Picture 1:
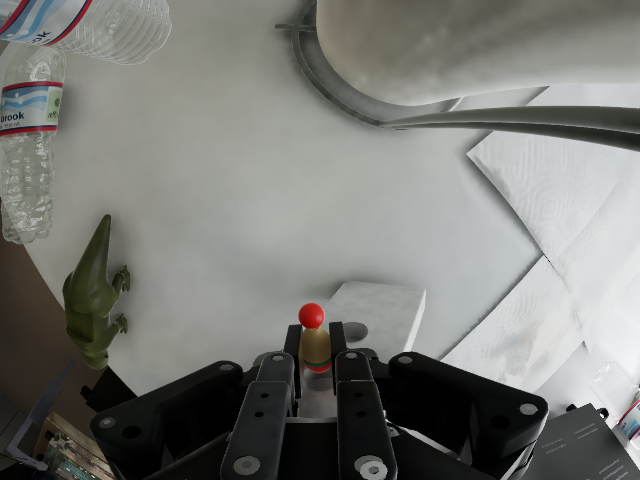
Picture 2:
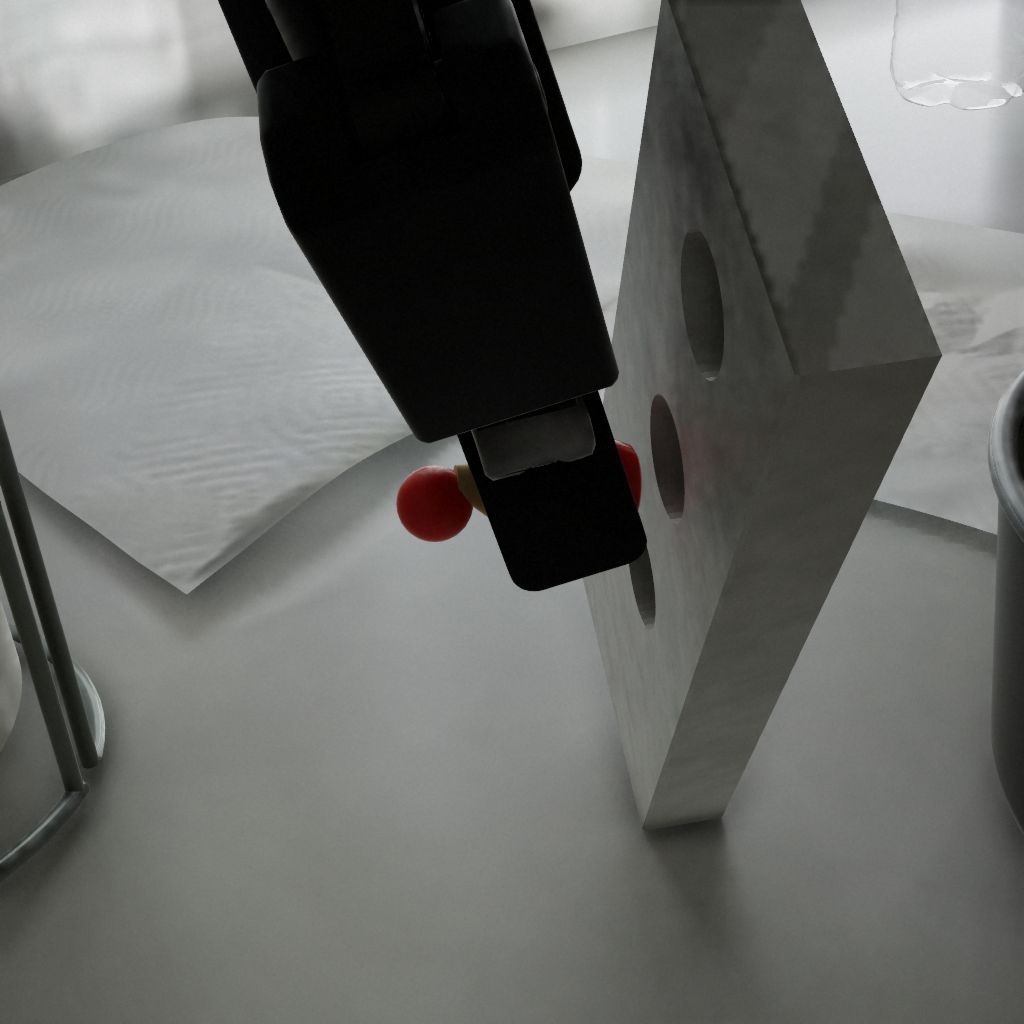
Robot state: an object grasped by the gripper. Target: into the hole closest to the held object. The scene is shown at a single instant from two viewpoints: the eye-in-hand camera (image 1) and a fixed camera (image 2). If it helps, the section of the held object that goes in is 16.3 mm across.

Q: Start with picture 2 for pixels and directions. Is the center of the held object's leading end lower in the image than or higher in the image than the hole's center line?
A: Lower
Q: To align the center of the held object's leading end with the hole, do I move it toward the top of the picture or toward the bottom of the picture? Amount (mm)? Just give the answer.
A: 3.1 mm up
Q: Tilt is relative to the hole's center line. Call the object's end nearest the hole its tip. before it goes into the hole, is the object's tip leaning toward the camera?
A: no
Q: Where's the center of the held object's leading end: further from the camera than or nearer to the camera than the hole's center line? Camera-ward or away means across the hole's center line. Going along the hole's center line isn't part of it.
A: Further
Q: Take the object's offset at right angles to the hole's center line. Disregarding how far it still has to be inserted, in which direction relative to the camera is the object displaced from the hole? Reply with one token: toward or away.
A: away
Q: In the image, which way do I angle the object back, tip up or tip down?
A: Tip up
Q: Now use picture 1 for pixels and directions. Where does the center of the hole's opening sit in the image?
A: (321, 376)
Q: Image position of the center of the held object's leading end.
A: (319, 364)
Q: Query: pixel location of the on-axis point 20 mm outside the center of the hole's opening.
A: (316, 347)
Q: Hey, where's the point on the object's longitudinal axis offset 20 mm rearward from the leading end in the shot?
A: (315, 338)
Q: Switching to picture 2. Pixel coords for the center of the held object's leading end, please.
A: (632, 483)
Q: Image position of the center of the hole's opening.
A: (666, 458)
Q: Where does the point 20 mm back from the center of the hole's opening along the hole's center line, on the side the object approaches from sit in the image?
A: (544, 477)
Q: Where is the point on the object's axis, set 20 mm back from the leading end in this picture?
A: (510, 484)
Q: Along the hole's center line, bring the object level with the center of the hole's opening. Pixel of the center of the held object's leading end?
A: (667, 478)
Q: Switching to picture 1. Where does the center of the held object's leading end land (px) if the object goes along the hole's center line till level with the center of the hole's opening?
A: (320, 372)
